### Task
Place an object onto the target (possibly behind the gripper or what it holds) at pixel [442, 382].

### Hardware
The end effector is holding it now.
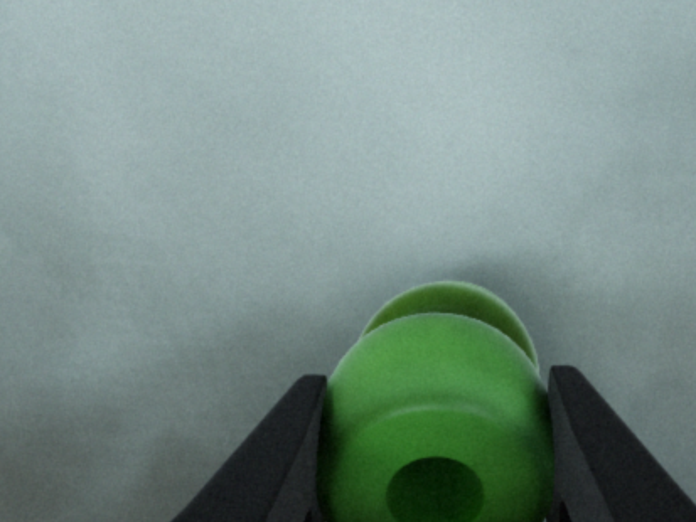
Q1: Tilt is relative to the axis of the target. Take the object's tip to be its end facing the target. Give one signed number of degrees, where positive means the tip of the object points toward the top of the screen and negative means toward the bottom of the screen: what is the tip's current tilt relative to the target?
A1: 29
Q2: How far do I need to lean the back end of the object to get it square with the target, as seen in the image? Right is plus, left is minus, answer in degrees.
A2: -3°
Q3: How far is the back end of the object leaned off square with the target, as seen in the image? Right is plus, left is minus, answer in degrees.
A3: 3°
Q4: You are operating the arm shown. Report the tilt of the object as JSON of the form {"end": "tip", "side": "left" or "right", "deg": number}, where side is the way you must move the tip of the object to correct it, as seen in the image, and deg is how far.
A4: {"end": "tip", "side": "right", "deg": 3}
